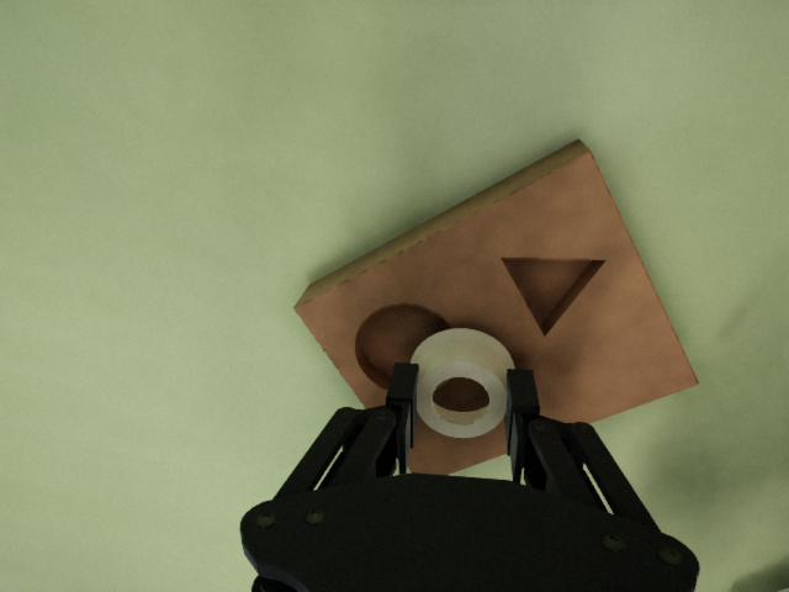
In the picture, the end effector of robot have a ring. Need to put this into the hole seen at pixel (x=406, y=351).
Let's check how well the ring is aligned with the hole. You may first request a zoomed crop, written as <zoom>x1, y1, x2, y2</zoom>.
<zoom>280, 172, 700, 592</zoom>
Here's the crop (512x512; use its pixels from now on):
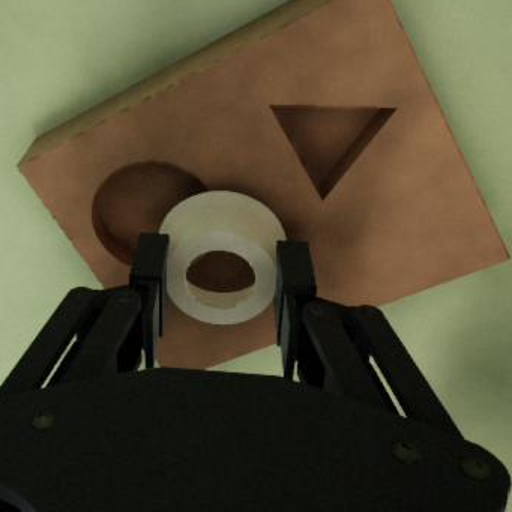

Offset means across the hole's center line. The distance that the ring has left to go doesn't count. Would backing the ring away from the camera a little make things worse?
Yes

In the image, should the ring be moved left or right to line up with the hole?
Left

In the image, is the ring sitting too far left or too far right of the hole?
Right
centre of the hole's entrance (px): (154, 219)
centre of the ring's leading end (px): (221, 246)
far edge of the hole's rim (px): (148, 272)
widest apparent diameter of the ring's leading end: 129 px
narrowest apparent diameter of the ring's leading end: 107 px
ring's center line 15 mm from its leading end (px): (220, 278)
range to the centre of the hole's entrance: 19.4 cm
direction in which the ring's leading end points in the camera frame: [0.13, -0.43, 0.90]
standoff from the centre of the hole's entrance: 6.4 mm
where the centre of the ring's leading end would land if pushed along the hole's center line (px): (221, 234)
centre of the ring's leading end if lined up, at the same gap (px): (151, 230)
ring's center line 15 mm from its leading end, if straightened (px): (219, 278)
